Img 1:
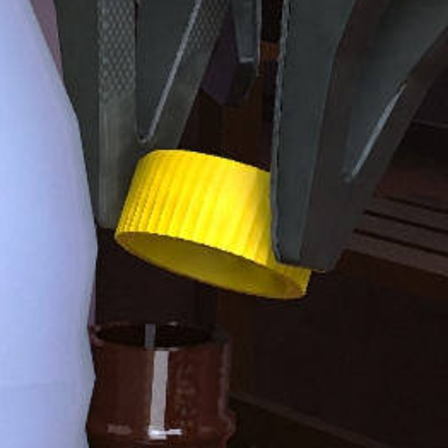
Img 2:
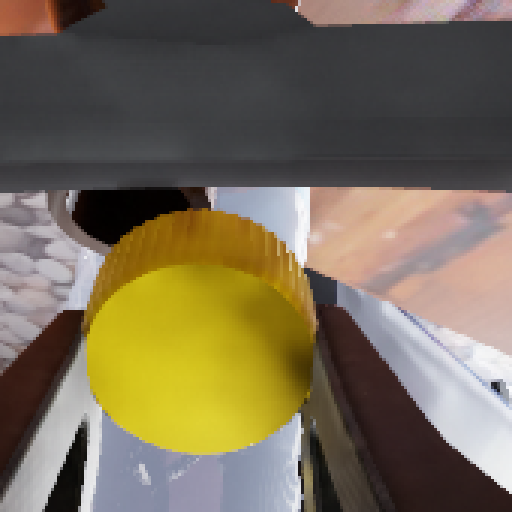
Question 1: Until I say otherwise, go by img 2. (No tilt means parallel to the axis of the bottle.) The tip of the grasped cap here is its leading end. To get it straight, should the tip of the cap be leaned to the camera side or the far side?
Lean it 26° to the camera side.

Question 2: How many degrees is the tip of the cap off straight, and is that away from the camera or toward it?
26°, away from the camera

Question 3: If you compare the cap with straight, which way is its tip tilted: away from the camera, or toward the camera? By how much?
Away from the camera, 26 degrees

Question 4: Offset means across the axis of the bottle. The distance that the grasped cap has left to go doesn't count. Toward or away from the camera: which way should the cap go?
Toward the camera

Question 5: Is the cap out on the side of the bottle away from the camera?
Yes

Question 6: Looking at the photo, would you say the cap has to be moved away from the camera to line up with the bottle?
No

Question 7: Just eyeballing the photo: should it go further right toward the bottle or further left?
It should go further left.

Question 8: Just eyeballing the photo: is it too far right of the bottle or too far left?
It's too far right.
